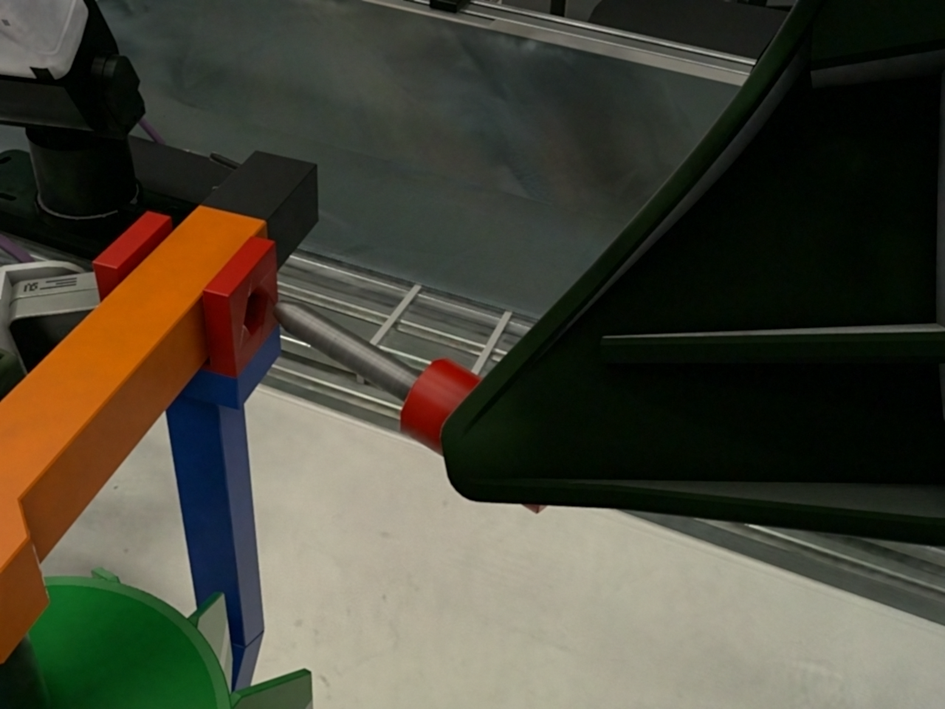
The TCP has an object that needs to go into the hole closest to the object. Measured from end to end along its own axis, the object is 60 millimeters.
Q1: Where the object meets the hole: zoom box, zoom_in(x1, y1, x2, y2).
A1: zoom_in(170, 220, 410, 460)
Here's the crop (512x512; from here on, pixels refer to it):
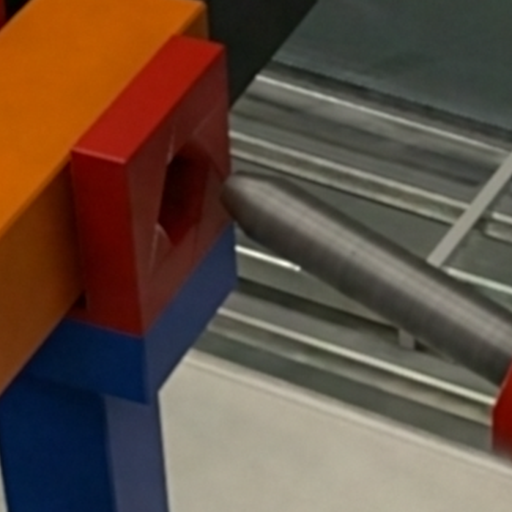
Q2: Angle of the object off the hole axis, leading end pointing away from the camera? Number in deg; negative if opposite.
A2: +5.8
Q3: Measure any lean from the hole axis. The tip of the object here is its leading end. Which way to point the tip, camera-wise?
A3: Toward the camera.
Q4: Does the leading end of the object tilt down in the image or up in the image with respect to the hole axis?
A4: Up
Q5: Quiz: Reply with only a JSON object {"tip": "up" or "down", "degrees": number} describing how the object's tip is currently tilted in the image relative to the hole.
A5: {"tip": "up", "degrees": 14.9}
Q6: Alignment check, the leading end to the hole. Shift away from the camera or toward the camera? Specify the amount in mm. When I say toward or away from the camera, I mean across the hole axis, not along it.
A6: 4.8 mm toward
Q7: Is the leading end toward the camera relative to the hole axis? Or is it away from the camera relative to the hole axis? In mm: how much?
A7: 4.8 mm away
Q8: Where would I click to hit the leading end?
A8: [229, 186]
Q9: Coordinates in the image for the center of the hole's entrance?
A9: [183, 190]
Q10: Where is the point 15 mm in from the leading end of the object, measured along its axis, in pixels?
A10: [371, 269]
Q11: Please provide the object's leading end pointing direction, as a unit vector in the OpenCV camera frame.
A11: [-0.84, -0.48, 0.27]
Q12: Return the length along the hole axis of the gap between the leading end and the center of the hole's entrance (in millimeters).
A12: 1.9
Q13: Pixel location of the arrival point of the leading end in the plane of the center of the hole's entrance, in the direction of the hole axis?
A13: [209, 180]
